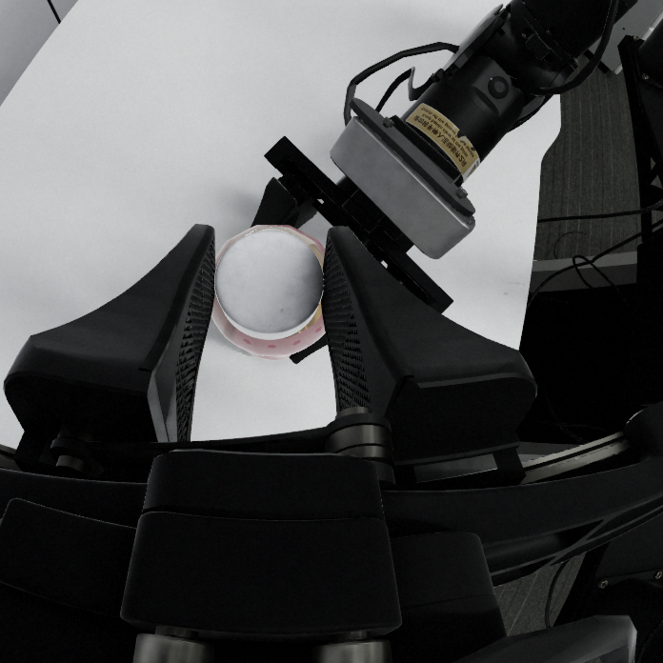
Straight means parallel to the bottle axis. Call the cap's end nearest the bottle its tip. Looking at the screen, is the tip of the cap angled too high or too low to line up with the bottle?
Too low
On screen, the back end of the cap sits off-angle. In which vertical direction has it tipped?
Up
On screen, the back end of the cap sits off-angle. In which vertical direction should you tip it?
Down
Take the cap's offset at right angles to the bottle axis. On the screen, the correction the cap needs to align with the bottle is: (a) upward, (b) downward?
(a) upward
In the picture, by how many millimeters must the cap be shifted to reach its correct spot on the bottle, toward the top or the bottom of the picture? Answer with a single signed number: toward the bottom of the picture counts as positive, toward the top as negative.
-14.8 mm
